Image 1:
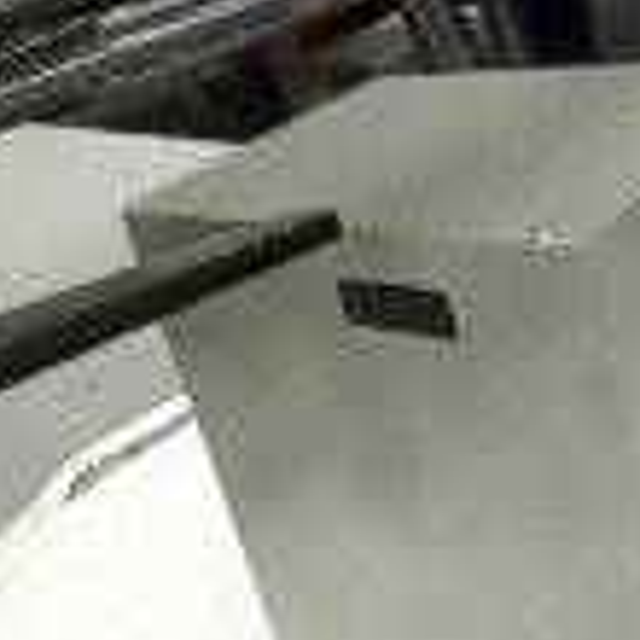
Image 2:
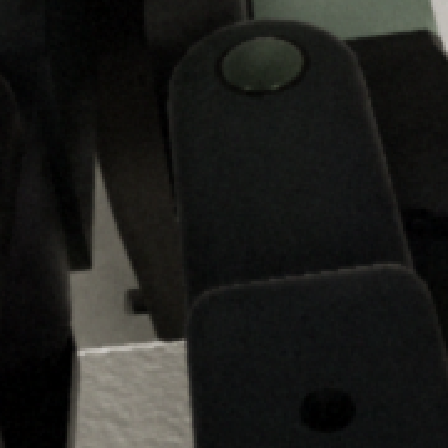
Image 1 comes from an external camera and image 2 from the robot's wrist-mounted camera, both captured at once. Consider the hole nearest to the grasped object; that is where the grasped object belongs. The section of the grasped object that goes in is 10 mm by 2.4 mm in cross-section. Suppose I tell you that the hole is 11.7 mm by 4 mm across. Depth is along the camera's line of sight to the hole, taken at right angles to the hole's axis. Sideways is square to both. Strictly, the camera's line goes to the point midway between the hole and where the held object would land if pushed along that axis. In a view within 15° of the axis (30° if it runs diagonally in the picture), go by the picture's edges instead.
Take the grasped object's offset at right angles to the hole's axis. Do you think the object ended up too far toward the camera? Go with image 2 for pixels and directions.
Yes
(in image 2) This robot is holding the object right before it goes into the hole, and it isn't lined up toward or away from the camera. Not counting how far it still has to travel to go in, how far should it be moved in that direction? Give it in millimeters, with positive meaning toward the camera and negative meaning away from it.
-8.2 mm
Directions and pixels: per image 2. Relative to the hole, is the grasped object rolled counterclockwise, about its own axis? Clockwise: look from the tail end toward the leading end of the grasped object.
yes
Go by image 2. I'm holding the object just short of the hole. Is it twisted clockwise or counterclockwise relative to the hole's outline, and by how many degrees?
Counterclockwise, 7.2 degrees.
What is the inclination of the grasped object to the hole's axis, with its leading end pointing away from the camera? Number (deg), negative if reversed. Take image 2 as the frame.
8.2
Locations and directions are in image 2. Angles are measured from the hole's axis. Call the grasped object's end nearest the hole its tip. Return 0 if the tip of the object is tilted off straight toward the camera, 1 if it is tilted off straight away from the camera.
1
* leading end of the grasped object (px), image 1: x=318, y=221
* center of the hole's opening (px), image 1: x=394, y=308
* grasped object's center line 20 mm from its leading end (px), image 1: x=50, y=327
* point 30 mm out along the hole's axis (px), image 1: x=9, y=592
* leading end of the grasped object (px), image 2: x=195, y=334
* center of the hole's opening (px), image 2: x=176, y=297
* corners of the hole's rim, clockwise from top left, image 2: x=125, y=289, x=228, y=278, x=229, y=304, x=124, y=316
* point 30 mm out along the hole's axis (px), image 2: x=133, y=88
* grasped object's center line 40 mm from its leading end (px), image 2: x=137, y=78
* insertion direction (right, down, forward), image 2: [0.13, 0.81, 0.58]
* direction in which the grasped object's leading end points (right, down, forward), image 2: [0.12, 0.72, 0.69]
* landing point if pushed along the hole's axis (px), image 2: x=198, y=349
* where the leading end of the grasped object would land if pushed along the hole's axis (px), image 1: x=342, y=206
